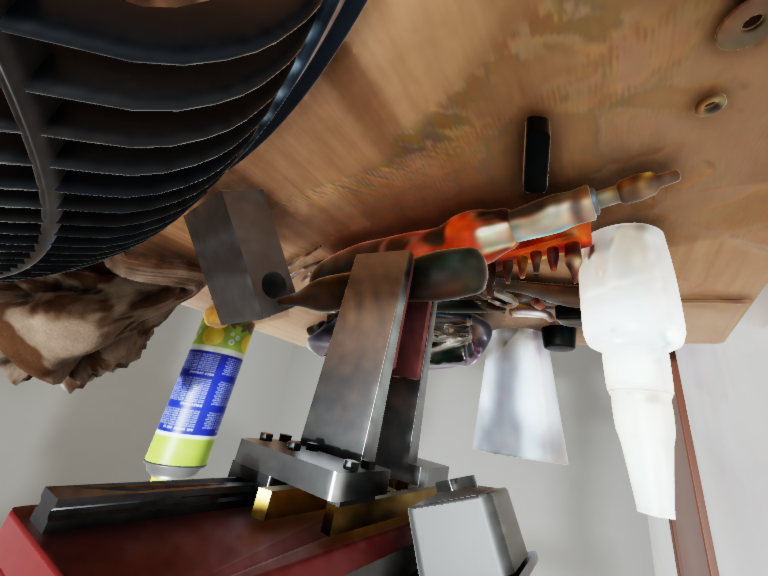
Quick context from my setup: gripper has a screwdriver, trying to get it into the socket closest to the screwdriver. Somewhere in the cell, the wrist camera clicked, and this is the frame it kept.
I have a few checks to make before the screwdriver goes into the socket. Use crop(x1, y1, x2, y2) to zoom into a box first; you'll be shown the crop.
crop(250, 250, 360, 360)
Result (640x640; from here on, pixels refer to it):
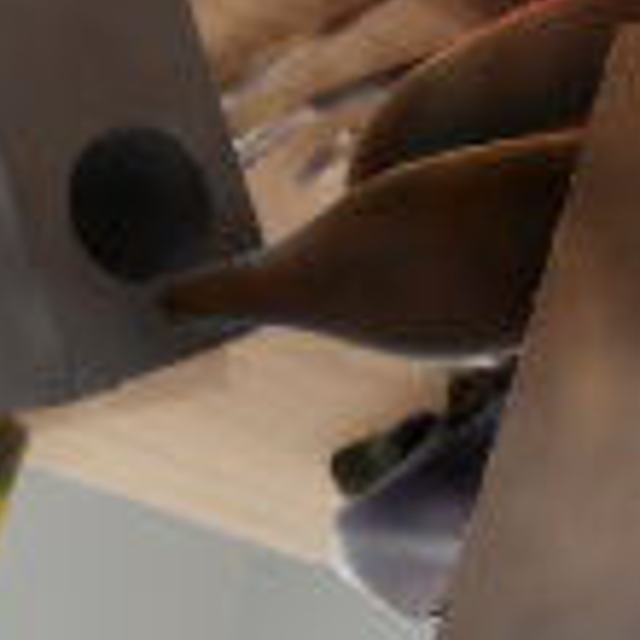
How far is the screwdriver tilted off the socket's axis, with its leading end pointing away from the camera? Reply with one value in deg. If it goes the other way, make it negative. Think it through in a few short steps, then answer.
Leading end at [169, 304]
30 mm back along its center line: [435, 260]
If it were straight, that would be at [387, 262]
The difference has a component of 51.0 px away from the camera
At about 9.79 px/mm, that's 51.0 / 9.79 = 5.2 mm
Its rear end leans asin(5.2 / 30) = 10° that way, so its leading end points toward the camera
So: -10
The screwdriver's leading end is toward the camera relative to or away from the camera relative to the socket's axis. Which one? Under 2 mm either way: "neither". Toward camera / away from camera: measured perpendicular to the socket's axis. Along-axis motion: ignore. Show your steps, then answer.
Leading end at [169, 304], socket at [142, 205]
Gap along the axis ≈ 0.2 mm
Pushed straight in, it lands at [167, 304]
Its miss has a component of 1.2 px away from the camera
Scale that way ≈ 9.97 px/mm
Offset = 1.2 / 9.97 = 0.1 mm
So: neither
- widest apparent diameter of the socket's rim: 164 px
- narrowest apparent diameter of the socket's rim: 141 px
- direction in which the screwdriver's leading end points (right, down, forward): [-0.86, 0.14, 0.48]
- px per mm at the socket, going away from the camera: 10.0
